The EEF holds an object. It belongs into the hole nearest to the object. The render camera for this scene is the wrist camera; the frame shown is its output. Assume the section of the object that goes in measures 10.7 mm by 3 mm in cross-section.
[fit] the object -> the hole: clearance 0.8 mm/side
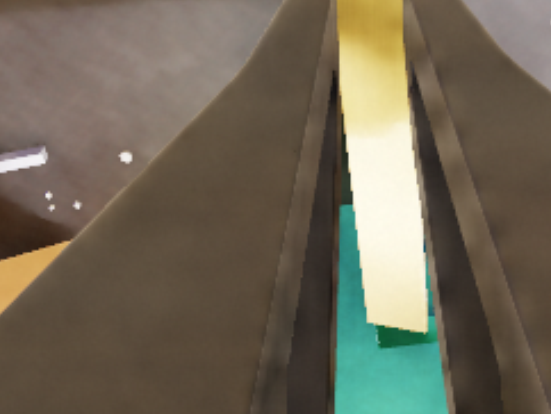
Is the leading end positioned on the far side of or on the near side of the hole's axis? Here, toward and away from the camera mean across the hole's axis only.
near side
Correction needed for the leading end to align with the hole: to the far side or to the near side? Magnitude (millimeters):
1.5 mm to the far side
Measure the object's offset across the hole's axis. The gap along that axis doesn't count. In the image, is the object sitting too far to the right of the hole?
No
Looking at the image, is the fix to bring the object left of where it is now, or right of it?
The fix is to bring it right.
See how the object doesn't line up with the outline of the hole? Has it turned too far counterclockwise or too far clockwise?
clockwise
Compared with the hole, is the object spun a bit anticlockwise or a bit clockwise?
clockwise
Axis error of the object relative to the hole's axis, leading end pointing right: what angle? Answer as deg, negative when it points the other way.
-0.8
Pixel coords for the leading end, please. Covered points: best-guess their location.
x=398, y=320
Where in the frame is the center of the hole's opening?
x=410, y=331
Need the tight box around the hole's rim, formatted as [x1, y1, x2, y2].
[375, 314, 445, 349]
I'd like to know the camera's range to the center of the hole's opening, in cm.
18.2 cm
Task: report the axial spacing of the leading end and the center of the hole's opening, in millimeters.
6.1
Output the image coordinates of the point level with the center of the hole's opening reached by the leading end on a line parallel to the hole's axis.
x=400, y=341
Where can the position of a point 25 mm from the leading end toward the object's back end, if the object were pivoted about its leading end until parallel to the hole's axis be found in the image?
x=388, y=226
